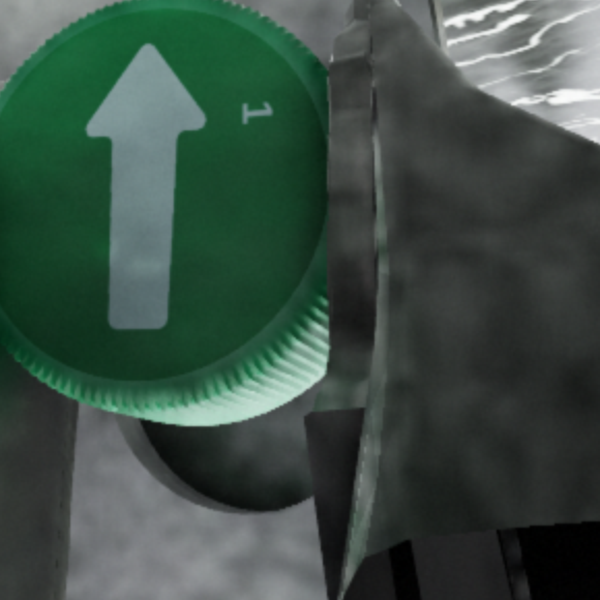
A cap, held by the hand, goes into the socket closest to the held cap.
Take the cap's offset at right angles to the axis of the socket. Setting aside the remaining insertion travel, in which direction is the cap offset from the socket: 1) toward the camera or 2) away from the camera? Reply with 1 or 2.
1

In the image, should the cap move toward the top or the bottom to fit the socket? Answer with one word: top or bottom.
bottom

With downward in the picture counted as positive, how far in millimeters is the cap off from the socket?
-9.2 mm

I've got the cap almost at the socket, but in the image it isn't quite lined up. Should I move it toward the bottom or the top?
bottom

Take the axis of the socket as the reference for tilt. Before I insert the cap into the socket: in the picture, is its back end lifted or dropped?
Lifted

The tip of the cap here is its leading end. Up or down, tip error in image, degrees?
Down 2°

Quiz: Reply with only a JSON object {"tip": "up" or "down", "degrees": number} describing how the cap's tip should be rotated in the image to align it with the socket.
{"tip": "up", "degrees": 2}
